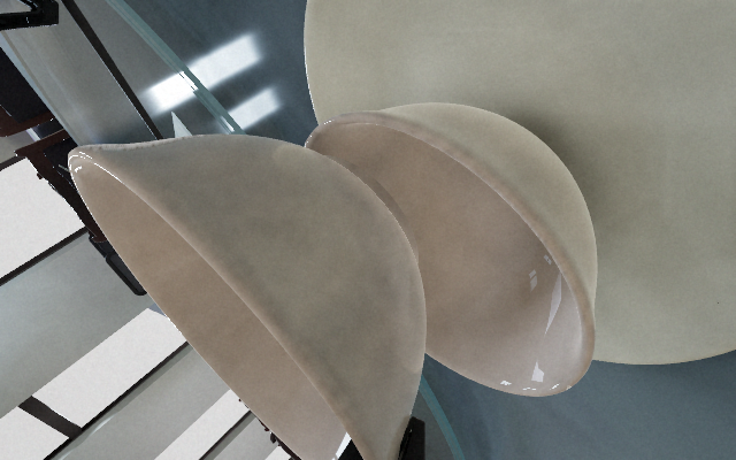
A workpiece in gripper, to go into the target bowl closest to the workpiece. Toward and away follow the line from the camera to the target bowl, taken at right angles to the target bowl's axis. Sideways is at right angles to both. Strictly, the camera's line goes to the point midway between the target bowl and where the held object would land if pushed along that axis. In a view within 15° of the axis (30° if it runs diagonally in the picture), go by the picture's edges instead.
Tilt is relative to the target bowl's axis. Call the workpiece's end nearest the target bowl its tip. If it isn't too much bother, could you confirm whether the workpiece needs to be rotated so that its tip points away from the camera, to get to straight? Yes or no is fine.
No
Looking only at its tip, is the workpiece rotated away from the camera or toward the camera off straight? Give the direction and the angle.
Away from the camera, 4.9°
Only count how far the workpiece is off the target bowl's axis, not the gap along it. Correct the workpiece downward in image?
Yes
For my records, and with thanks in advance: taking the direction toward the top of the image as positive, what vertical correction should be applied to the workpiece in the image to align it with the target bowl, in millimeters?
-24.7 mm
